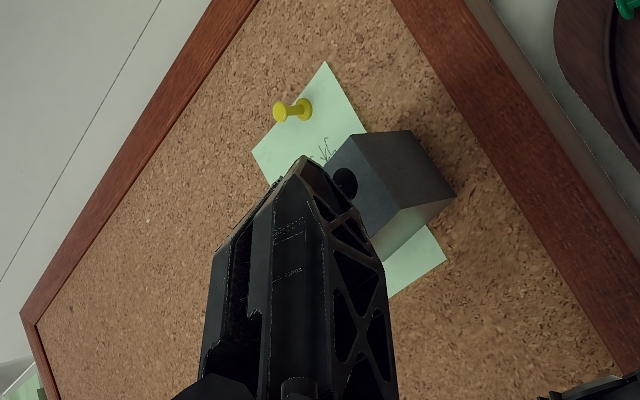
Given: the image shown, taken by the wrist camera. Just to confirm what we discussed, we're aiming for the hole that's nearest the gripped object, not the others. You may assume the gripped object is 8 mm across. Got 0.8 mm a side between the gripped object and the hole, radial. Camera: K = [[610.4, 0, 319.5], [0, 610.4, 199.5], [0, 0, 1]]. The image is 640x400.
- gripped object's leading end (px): (341, 185)
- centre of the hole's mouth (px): (344, 184)
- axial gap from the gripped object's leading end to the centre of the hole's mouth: 1 mm
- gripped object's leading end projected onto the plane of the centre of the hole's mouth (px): (344, 185)
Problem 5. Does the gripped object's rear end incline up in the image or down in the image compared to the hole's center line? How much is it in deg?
down, 2.6°
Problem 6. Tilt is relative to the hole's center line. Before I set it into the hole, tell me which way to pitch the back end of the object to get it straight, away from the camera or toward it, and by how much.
Away from the camera by 9.3°
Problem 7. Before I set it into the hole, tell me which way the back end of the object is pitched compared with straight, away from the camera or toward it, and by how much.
Toward the camera by 9.3°
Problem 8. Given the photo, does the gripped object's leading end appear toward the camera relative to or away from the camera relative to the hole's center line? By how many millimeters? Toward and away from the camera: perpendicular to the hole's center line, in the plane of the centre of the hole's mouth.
0 mm
